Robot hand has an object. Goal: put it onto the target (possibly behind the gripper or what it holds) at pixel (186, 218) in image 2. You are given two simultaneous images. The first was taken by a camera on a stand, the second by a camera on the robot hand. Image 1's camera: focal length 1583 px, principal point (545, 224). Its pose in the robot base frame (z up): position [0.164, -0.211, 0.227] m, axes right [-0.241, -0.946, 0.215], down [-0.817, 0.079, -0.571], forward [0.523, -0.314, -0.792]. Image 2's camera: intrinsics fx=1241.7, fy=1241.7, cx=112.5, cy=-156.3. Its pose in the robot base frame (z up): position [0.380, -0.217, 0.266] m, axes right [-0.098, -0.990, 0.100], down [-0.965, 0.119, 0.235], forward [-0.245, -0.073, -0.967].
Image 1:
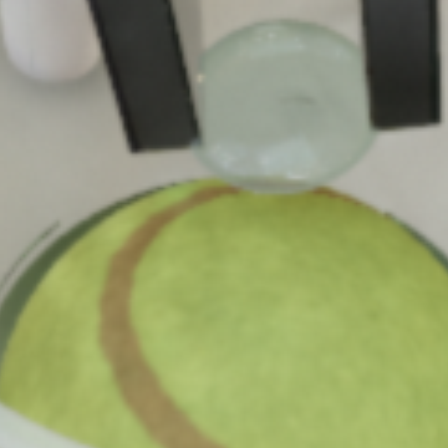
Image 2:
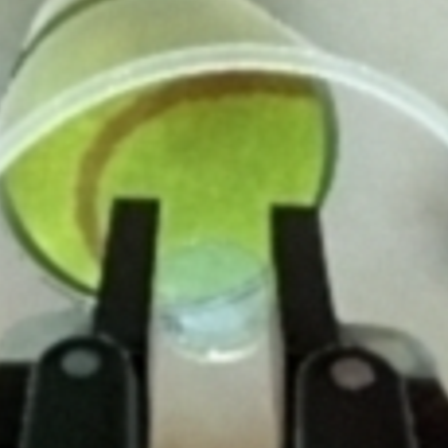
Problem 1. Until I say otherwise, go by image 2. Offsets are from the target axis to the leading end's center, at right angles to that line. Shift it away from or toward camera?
Away

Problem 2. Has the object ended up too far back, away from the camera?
No
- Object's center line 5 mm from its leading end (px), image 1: (280, 93)
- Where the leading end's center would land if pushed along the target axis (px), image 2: (184, 200)
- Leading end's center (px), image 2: (211, 288)
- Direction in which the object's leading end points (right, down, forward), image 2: [0.08, -0.26, 0.96]
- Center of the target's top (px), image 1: (270, 288)

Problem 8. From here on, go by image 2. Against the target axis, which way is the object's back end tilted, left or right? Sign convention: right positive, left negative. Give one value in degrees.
-10
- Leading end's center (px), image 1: (285, 122)
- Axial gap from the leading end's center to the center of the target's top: 26.5 mm
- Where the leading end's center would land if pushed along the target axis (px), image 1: (265, 263)
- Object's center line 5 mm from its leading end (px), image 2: (211, 308)
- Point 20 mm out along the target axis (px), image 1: (285, 186)

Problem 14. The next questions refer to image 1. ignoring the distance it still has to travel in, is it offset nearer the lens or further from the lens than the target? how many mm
further from the lens, 3.4 mm

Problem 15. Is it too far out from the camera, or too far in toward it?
Too far out from the camera, 3.4 mm.
